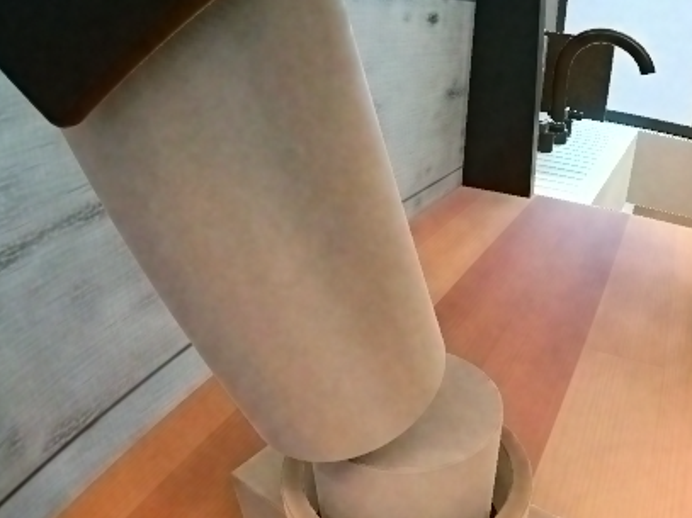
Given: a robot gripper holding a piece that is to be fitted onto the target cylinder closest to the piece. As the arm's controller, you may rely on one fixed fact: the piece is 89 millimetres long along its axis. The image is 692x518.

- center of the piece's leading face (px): (344, 373)
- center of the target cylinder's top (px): (404, 399)
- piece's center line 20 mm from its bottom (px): (288, 262)
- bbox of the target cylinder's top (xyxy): [304, 344, 503, 471]
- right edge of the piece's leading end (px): (445, 351)
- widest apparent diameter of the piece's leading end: 207 px
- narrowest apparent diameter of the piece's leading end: 148 px
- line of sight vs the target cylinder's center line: 52°
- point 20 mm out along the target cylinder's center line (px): (405, 273)
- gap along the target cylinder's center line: 5.3 mm
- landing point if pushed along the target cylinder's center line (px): (346, 403)
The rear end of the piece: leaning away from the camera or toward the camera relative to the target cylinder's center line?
toward
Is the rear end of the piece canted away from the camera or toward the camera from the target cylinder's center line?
toward
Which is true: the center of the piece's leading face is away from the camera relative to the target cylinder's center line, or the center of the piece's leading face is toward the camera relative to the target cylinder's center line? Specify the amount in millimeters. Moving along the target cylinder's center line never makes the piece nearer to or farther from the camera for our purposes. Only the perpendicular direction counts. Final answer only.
toward, 0.5 mm
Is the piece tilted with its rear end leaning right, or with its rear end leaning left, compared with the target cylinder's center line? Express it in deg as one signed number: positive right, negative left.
-16
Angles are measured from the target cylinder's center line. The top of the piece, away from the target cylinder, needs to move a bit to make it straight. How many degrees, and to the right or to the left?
16° to the right
